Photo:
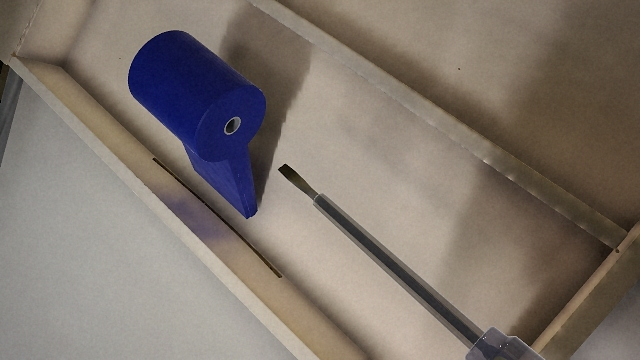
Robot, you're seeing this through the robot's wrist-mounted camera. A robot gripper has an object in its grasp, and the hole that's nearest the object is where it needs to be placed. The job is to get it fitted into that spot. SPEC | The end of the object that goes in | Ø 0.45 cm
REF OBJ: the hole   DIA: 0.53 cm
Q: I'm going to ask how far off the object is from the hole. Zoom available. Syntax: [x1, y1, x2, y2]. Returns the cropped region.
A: [150, 60, 380, 290]
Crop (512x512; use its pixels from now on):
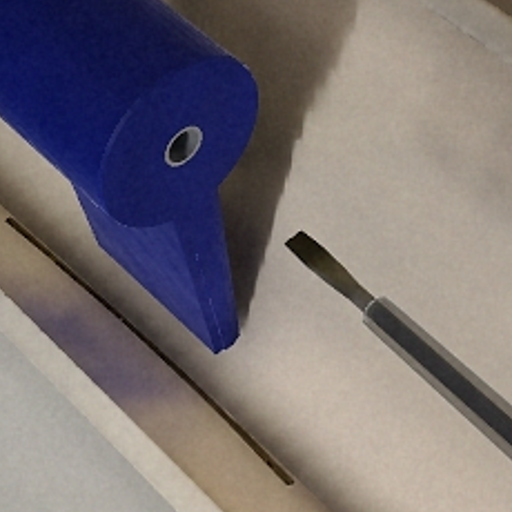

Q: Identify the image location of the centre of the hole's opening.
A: x=183, y=146

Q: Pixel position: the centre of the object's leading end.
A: x=293, y=237

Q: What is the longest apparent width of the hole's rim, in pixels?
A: 39 px

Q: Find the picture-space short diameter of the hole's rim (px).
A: 22 px

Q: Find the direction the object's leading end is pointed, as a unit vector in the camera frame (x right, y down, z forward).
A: [-0.69, -0.60, 0.42]

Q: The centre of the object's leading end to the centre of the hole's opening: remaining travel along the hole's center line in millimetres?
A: 25 mm

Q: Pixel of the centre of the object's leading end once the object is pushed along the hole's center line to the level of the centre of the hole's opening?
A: x=161, y=126

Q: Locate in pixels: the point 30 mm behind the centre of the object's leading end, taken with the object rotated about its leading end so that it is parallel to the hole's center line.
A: x=474, y=391

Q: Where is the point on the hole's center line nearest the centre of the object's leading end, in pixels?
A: x=311, y=254

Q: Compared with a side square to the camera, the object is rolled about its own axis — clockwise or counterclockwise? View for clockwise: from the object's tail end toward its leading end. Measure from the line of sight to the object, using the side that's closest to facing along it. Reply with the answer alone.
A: clockwise

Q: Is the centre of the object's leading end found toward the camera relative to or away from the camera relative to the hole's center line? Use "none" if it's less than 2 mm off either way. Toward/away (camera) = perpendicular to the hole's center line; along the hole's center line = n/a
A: toward

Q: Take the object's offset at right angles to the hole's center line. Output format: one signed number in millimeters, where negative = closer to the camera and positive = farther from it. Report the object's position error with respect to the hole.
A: -7

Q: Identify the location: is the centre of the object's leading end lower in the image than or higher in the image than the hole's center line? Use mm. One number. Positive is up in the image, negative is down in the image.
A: 0
